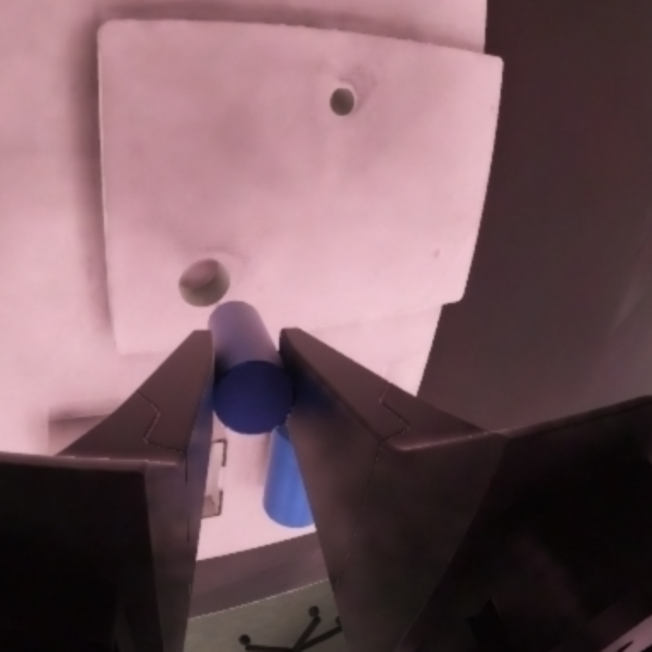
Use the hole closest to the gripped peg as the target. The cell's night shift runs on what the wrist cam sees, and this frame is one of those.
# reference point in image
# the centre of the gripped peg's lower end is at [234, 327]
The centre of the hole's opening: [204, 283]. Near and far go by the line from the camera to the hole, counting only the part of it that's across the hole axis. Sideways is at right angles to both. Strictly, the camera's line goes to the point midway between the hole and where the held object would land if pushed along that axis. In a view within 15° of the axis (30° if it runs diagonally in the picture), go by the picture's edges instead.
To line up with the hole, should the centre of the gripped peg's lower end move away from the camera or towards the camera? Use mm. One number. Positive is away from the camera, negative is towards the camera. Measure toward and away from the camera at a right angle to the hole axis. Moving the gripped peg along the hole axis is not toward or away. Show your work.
Leading end at [234, 327], hole at [204, 283]
Gap along the axis ≈ 24.2 mm
Pushed straight in, it lands at [211, 289]
Its miss has a component of 8.2 px away from the camera
Scale that way ≈ 2.61 px/mm
Offset = 8.2 / 2.61 = 3.1 mm
Final answer: -3.1

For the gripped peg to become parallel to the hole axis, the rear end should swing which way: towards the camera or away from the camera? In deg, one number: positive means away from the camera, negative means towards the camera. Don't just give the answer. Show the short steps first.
If it were straight, the gripped peg would be seen about 37° from end-on
It's seen about 17° from end-on
Its rear end leans 37 - 17 = 20° towards the camera, so its leading end points away from the camera
Final answer: 20

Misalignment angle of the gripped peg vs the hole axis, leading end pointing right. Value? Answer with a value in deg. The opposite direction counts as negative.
5
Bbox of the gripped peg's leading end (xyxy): [206, 300, 262, 353]
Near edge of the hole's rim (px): [192, 263]
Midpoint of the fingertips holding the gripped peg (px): [238, 350]
